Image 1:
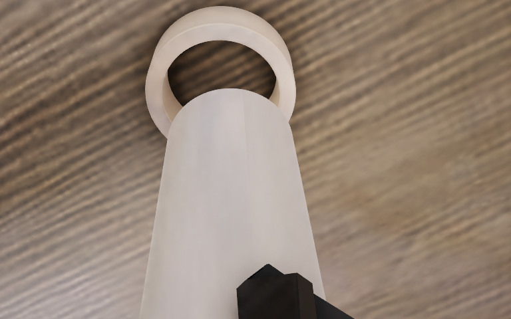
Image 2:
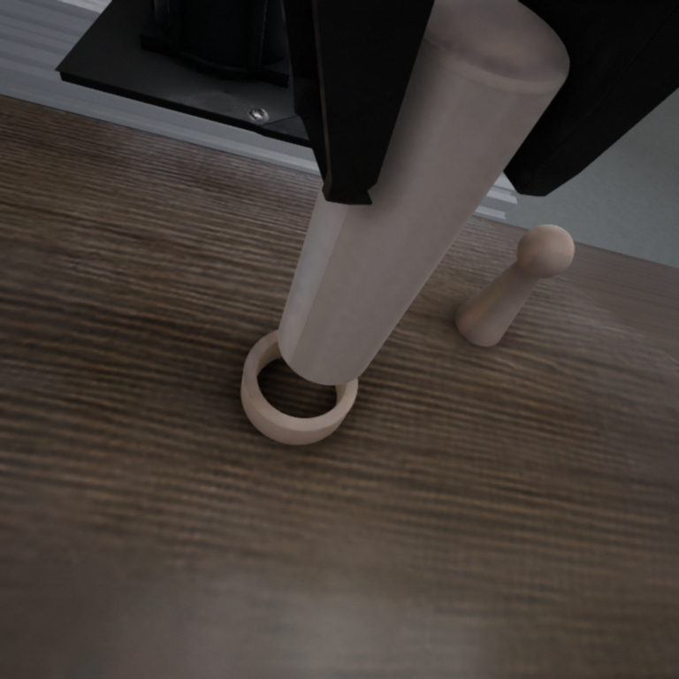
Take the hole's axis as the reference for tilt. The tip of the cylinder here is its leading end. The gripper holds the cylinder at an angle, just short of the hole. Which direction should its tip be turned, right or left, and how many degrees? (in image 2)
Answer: Right, 2 degrees

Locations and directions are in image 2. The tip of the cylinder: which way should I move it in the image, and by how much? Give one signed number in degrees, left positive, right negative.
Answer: -2°

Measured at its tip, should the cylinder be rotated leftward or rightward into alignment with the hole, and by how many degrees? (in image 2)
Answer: Rightward, 2°

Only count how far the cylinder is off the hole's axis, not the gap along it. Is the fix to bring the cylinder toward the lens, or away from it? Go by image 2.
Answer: Away from the lens, 1 mm.

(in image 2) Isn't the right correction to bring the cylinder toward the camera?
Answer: No

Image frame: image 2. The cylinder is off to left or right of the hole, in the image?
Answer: Right

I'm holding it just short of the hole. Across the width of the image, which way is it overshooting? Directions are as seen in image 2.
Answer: To the right.

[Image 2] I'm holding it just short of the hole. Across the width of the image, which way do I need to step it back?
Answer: To the left.
